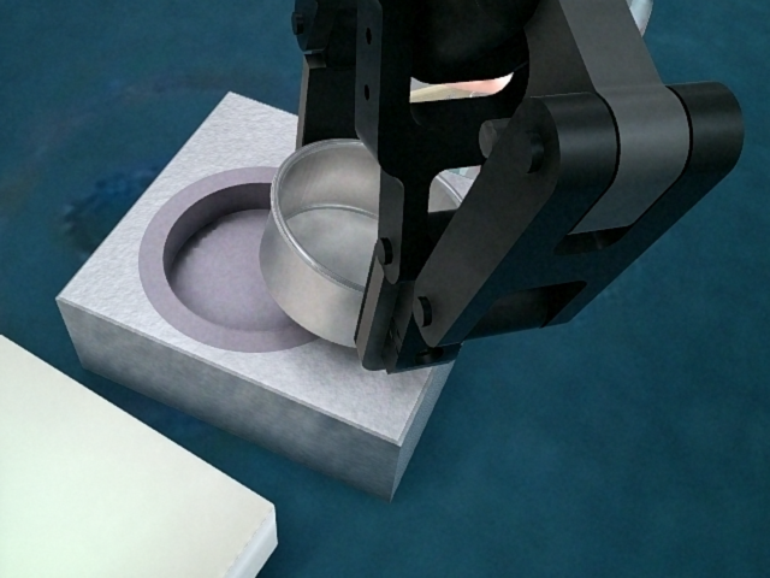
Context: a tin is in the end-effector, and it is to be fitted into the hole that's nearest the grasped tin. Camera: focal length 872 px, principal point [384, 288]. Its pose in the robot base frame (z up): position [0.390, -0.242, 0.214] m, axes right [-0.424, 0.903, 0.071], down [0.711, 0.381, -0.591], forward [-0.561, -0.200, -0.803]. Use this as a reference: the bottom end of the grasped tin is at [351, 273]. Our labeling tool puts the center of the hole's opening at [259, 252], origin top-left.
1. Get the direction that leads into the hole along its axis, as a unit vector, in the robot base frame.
[0.00, 0.00, -1.00]
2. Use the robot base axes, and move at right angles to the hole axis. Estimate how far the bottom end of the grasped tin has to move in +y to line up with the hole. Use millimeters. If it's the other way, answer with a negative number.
-26.9
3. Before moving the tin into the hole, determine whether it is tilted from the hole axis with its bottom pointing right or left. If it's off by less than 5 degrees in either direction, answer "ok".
Left
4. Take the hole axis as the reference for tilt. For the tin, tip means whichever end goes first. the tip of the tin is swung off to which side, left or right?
left
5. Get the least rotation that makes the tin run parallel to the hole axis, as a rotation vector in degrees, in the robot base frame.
[12, 11, 0]
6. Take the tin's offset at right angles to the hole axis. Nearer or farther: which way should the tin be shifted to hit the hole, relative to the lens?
Farther
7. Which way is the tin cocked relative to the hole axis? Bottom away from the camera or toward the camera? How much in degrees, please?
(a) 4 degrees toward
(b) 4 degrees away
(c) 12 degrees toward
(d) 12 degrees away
a
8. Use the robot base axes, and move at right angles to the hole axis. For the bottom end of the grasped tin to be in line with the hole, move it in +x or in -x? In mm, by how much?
-x, 1.2 mm
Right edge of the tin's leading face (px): [438, 289]
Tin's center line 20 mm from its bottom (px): [377, 218]
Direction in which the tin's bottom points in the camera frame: [-0.33, 0.62, 0.71]
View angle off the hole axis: 39 degrees
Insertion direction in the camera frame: [-0.07, 0.59, 0.80]
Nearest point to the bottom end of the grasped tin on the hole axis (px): [258, 230]
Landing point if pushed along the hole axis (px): [349, 294]
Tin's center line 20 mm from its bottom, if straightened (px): [354, 220]
